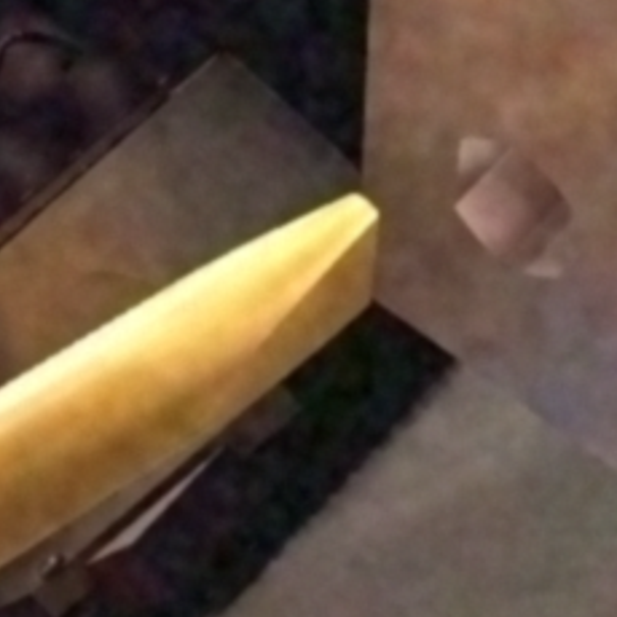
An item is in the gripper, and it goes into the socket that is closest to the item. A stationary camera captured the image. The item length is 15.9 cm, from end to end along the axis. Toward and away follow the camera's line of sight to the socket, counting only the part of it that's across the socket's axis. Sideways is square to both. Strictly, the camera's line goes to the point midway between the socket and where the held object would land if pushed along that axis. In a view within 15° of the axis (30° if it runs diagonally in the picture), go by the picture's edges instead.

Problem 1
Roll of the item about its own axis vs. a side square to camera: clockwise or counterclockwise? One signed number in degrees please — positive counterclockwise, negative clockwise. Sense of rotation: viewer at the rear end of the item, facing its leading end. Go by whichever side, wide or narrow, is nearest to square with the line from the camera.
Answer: 29

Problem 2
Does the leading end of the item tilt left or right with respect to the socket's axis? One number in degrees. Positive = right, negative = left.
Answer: 12

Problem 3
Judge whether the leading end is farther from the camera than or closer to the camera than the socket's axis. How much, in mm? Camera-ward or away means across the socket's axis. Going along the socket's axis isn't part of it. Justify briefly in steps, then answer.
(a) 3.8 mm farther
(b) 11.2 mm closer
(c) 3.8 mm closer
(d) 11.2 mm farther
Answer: Leading end at [366, 246], socket at [511, 208]
Gap along the axis ≈ 10.5 mm
Pushed straight in, it lands at [441, 171]
Its miss has a component of 22.8 px farther from the camera
Scale that way ≈ 5.95 px/mm
Offset = 22.8 / 5.95 = 3.8 mm
Final answer: a

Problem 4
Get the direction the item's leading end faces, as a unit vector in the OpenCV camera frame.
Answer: [0.78, -0.39, 0.49]

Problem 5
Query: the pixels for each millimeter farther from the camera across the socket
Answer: 6.1

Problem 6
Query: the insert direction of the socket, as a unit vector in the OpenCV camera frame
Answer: [0.64, -0.53, 0.56]
